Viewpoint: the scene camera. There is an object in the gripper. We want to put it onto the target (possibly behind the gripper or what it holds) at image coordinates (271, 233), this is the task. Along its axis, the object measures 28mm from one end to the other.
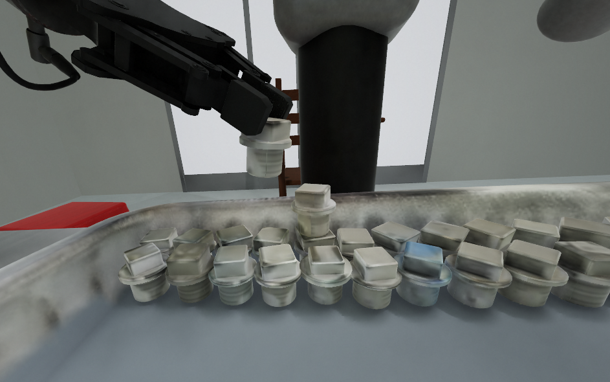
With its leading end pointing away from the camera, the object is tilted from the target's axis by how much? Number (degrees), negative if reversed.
6

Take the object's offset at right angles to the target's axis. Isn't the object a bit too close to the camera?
Yes

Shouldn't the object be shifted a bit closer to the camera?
No

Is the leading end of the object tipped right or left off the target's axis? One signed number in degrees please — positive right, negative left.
-7

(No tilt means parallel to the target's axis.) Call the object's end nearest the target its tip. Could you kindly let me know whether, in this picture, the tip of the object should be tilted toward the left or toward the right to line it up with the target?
The tip should be tilted toward the right.
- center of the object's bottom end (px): [263, 172]
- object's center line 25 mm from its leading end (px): [266, 125]
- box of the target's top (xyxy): [252, 225, 289, 241]
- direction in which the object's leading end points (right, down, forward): [-0.08, 0.90, 0.42]
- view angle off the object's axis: 72 deg
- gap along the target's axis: 40.4 mm
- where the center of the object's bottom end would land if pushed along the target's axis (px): [268, 236]
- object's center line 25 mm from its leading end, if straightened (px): [260, 125]
